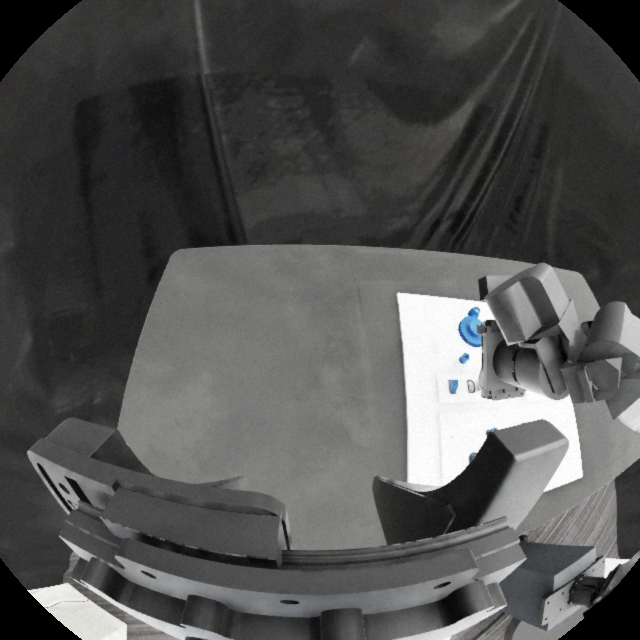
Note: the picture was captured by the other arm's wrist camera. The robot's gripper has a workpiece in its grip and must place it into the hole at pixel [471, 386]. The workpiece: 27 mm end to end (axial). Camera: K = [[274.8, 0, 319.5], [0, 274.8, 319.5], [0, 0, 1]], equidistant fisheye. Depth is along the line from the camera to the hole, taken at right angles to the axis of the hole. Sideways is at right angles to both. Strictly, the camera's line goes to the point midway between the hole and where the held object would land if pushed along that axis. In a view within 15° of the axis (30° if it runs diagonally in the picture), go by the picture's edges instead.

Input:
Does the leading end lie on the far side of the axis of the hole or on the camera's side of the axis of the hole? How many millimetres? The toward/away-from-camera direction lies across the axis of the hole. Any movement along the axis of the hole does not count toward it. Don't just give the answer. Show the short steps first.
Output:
Leading end at [479, 386], hole at [471, 386]
Gap along the axis ≈ 3.8 mm
Pushed straight in, it lands at [478, 387]
Its miss has a component of 5.4 px away from the camera
Scale that way ≈ 0.48 px/mm
Offset = 5.4 / 0.48 = 11.3 mm
Answer: far side, 11.3 mm

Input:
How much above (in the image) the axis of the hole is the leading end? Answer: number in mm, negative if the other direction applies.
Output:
-7.3

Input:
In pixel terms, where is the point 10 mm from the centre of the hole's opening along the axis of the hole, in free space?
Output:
[474, 384]
